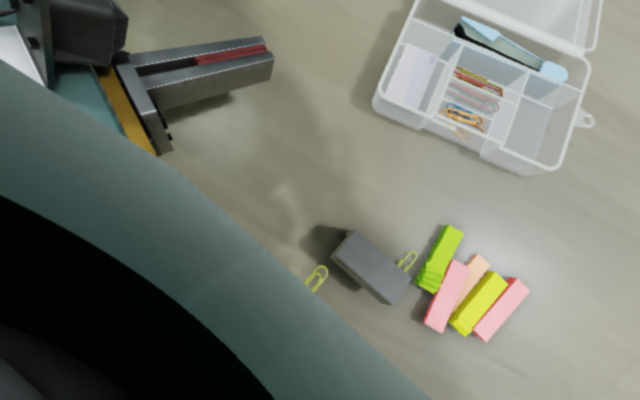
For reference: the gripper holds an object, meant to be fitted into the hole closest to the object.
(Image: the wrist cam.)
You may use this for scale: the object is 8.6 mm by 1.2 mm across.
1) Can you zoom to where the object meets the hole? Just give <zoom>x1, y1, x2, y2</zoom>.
<zoom>270, 210, 370, 310</zoom>
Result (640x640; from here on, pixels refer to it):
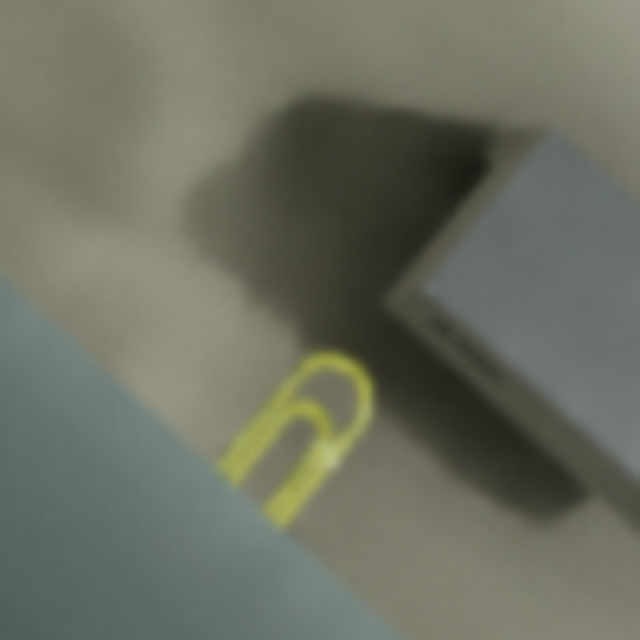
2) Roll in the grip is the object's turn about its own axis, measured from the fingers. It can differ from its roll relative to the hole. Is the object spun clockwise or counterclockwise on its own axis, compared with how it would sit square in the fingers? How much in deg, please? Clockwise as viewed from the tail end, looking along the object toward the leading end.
Unclear from this view: probably between 14° clockwise and 20° counterclockwise. I'd look again from closer, or from another side.
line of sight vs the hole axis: 78°
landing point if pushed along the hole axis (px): x=410, y=297
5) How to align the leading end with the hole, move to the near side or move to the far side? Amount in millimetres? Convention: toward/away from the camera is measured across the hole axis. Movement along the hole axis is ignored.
Hard to tell from this view: probably between 3.0 mm to the near side and 10.0 mm to the far side. A closer look or another angle would help.
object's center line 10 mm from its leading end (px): x=289, y=445
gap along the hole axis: 8.4 mm
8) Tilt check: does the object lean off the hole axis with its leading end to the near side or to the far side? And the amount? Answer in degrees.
6° to the near side
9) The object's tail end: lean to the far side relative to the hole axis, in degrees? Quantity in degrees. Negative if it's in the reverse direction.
+6
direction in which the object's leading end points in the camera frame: [0.65, -0.72, 0.23]
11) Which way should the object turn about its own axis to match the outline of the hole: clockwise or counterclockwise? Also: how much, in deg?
Can't tell exactly from this view: somewhere between 18° clockwise and 15° counterclockwise. I'd look again from closer, or from another side.
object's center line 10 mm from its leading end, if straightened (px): x=290, y=445
